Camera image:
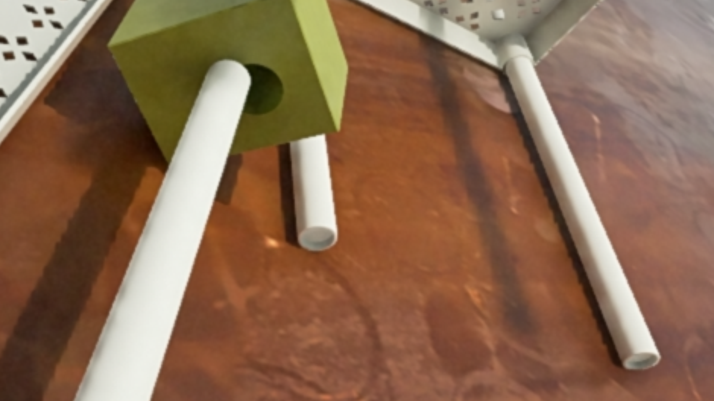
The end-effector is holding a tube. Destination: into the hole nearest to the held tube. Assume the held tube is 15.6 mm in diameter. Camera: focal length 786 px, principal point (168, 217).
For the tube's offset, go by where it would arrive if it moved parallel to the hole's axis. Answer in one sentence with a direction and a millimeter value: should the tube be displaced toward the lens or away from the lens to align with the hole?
It should be displaced 2 mm away from the lens.
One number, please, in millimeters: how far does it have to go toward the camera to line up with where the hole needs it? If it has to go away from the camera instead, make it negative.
-2 mm
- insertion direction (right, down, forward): [0.24, -0.64, 0.73]
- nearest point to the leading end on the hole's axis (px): (253, 93)
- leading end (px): (228, 79)
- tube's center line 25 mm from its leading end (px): (214, 117)
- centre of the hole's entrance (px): (254, 89)
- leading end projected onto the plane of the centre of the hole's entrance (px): (229, 76)
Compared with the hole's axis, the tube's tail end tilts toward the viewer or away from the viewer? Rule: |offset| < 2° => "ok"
ok
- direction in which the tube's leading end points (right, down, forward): [0.24, -0.63, 0.74]
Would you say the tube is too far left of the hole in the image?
Yes
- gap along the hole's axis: 2 mm
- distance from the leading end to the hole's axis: 10 mm
